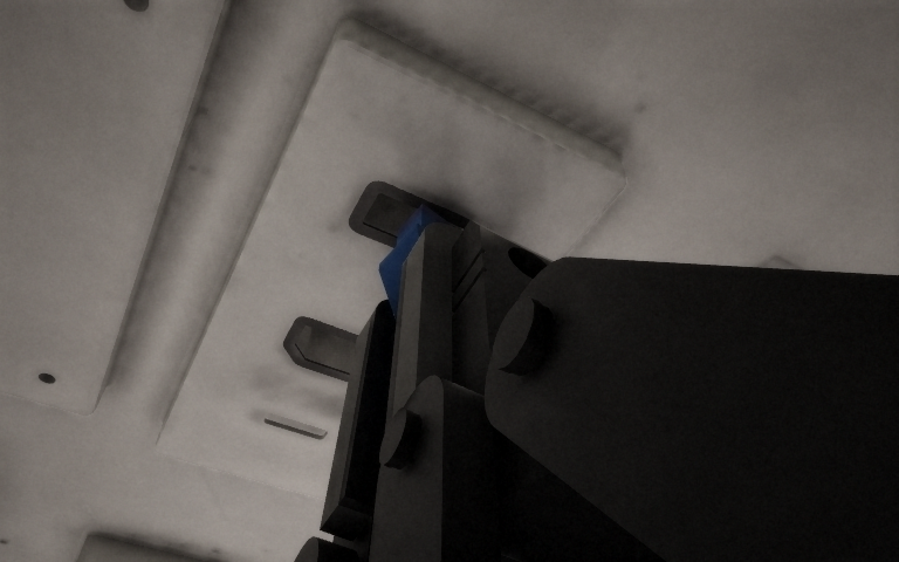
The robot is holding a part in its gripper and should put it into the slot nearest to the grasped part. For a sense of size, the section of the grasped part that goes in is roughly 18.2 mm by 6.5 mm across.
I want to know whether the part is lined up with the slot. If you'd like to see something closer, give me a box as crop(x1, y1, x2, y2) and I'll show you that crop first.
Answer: crop(330, 100, 620, 390)
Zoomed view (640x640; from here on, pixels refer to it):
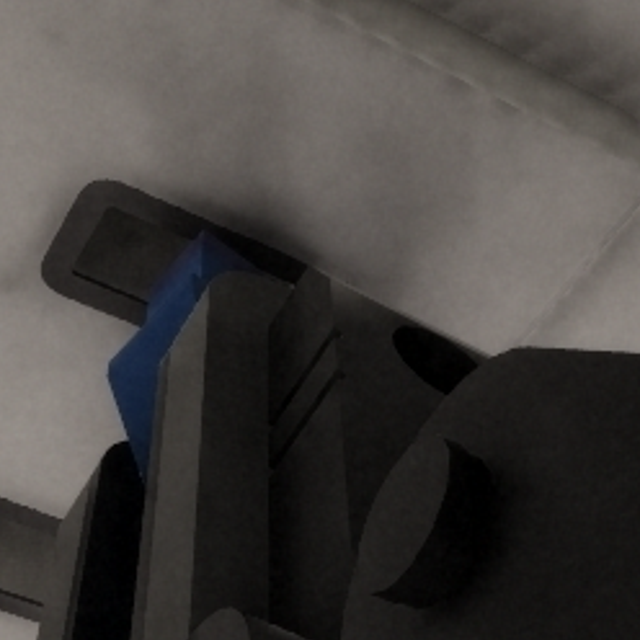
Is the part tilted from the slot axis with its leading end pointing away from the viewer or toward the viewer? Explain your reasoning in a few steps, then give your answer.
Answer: Leading end at (270, 326)
10 mm back along its center line: (271, 399)
If it were straight, that would be at (268, 417)
The difference has a component of 16.3 px toward the viewer
At about 10.38 px/mm, that's 16.3 / 10.38 = 1.6 mm
Its tail end leans asin(1.6 / 10) = 9° that way, so its leading end points away from the viewer
Answer: Away
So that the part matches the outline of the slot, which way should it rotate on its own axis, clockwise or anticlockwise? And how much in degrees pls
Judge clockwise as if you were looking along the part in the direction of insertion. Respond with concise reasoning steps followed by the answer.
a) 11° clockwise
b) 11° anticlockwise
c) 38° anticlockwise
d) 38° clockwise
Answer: Across its leading end, its midline runs from (176, 258) to (360, 390)
Matched to the slot, that would run from (163, 276) to (374, 373)
So it's rolled about 11° clockwise
Answer: b
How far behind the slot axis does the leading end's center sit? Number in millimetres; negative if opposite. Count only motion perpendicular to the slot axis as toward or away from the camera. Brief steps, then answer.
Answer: Leading end at (270, 326), slot at (202, 287)
Gap along the axis ≈ 3.9 mm
Pushed straight in, it lands at (271, 293)
Its miss has a component of 2.6 px away from the viewer
Scale that way ≈ 10.12 px/mm
Offset = 2.6 / 10.12 = 0.3 mm
Answer: +0.3
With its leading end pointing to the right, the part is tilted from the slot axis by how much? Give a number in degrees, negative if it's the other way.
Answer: -1
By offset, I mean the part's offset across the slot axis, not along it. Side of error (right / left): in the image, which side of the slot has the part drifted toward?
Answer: Right
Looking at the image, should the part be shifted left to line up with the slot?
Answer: Yes
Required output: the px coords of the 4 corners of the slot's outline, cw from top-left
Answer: (108, 203), (335, 301), (289, 365), (67, 273)
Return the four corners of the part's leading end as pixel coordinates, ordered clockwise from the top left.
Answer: (203, 228), (388, 363), (333, 416), (149, 287)
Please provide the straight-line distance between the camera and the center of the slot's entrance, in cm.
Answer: 12.1 cm
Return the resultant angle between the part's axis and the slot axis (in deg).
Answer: 9°
